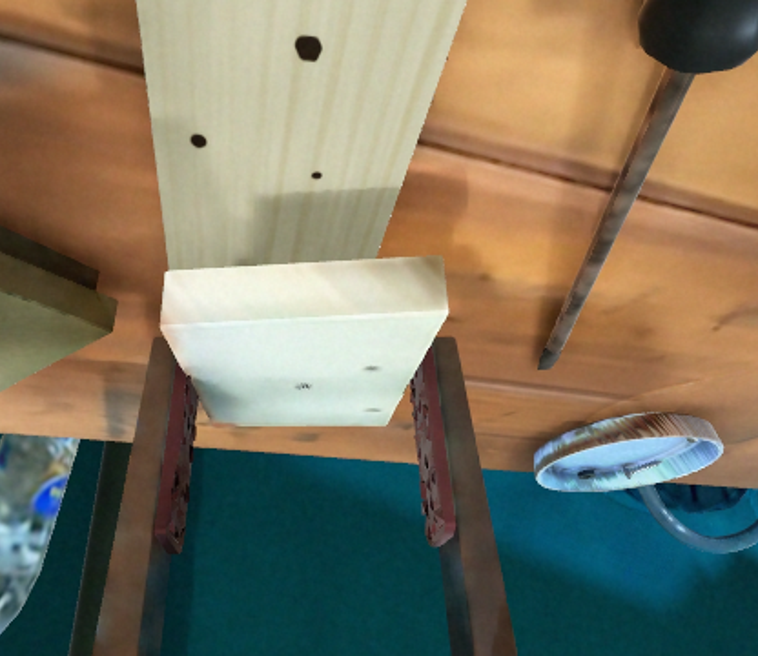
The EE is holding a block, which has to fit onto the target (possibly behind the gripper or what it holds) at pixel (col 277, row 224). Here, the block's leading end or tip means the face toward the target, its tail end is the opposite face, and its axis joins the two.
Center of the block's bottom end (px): [300, 339]
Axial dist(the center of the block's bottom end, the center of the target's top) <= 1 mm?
No
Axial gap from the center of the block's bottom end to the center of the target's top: 34.8 mm
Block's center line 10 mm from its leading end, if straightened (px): [301, 378]
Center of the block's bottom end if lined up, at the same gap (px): [275, 339]
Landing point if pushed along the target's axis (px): [299, 224]
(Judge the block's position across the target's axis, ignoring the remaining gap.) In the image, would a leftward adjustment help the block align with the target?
Yes
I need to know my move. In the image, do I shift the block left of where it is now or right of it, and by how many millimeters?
Left of it, 5.7 mm
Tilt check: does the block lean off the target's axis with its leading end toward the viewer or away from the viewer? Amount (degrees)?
Toward, 8.4°
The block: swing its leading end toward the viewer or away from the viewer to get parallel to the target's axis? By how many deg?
Away, 8.4°
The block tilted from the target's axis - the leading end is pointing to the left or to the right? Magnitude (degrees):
Right, 0.4°
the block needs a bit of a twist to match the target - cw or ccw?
cw
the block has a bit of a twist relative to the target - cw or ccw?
ccw
